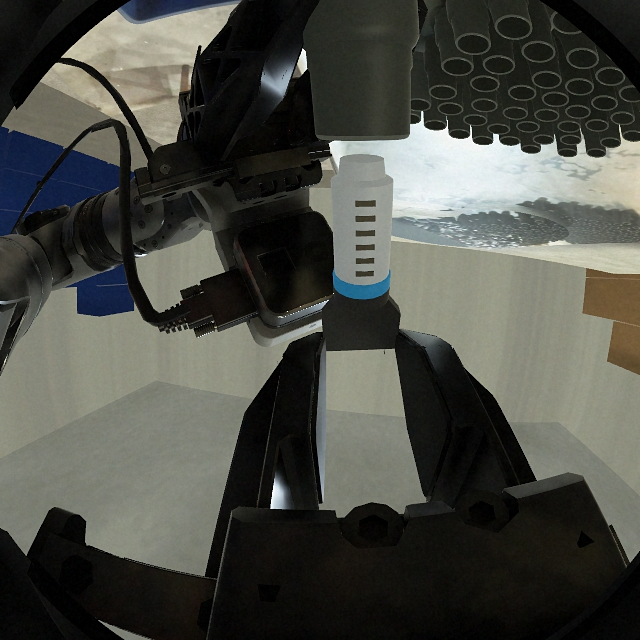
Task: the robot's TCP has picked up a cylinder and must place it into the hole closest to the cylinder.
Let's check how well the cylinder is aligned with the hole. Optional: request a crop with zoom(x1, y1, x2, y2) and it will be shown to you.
zoom(250, 70, 530, 350)
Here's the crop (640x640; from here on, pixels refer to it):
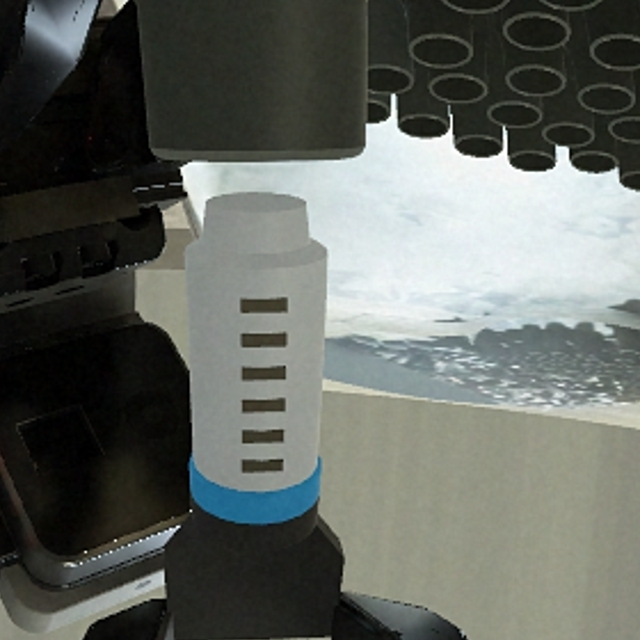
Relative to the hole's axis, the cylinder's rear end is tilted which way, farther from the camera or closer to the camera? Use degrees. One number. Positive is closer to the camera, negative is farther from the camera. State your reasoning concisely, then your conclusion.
Leading end at (255, 201)
50 mm back along its center line: (252, 587)
If it were straight, that would be at (259, 598)
The difference has a component of 10.8 px farther from the camera
At about 4.77 px/mm, that's 10.8 / 4.77 = 2.3 mm
Its rear end leans asin(2.3 / 50) = 3° that way, so its leading end points closer to the camera
Final answer: -3
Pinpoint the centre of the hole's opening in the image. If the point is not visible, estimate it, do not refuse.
(257, 151)
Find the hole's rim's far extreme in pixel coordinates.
(257, 143)
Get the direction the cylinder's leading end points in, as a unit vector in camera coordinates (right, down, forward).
[-0.06, -0.77, -0.64]
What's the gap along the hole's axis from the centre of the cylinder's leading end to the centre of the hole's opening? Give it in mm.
5.1 mm
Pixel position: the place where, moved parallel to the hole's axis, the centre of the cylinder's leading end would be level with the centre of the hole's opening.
(253, 151)
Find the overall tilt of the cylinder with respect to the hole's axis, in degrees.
3
